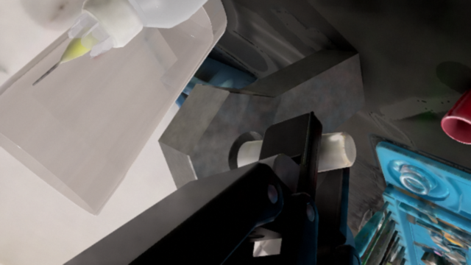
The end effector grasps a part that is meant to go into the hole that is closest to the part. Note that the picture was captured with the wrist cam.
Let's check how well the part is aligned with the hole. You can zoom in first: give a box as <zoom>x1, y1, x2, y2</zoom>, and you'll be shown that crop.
<zoom>170, 45, 390, 265</zoom>
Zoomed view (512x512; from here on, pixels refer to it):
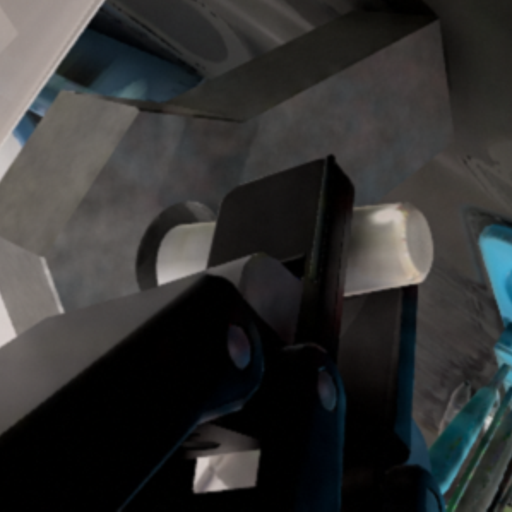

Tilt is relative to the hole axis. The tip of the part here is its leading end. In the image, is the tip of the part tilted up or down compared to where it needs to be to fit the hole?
down

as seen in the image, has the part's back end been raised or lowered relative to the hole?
it's been raised.

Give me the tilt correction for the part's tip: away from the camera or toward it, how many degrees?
Away from the camera, 5.6°

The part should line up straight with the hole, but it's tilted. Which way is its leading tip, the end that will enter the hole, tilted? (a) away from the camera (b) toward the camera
b

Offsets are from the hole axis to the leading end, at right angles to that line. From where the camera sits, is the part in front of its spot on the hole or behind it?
in front

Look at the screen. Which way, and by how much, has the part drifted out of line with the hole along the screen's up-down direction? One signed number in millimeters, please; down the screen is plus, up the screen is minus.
+3 mm

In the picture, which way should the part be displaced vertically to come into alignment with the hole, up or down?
Up
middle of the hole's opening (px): (181, 256)
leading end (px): (186, 274)
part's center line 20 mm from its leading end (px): (280, 261)
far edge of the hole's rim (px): (218, 272)
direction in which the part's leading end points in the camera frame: [-0.77, 0.16, 0.62]
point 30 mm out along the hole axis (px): (298, 304)
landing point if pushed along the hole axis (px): (171, 268)
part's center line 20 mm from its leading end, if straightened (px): (263, 307)
